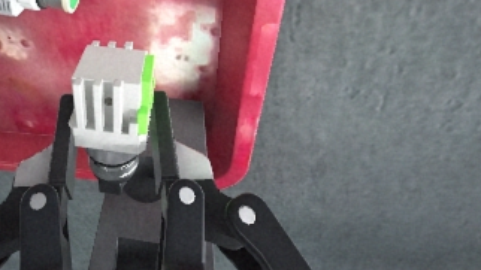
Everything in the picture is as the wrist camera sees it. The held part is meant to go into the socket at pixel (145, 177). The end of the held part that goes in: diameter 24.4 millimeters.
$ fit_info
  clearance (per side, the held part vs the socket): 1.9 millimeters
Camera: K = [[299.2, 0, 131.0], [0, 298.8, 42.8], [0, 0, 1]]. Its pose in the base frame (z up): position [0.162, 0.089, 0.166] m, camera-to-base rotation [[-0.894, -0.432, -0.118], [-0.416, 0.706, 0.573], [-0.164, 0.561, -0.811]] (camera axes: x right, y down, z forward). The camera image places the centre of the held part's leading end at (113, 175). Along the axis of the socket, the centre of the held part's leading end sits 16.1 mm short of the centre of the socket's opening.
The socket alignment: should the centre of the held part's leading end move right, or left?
right
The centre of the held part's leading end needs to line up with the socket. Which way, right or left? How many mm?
right, 16.9 mm
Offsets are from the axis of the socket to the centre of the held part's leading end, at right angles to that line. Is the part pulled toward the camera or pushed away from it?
pulled
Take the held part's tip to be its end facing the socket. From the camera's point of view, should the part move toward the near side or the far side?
Toward the far side.
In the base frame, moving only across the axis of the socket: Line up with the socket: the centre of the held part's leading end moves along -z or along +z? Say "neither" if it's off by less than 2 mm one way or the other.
-z
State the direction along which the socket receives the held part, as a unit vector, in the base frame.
[-0.39, 0.92, 0.00]
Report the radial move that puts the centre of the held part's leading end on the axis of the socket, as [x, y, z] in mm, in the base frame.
[-14.4, -6.2, -11.1]
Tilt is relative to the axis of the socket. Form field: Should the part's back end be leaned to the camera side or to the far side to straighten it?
The back end should be leaned 2° to the camera side.
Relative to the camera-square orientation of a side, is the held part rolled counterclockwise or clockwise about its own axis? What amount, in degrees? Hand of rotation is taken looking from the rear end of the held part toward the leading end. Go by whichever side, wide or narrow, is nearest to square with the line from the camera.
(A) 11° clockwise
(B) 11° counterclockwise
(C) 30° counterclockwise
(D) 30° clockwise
A
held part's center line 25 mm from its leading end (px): (113, 142)
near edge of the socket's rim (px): (145, 203)
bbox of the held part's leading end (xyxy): [98, 155, 127, 196]
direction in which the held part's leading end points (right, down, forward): [-0.03, 0.84, 0.54]
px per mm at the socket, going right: 1.8
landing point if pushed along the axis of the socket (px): (113, 191)
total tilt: 2°
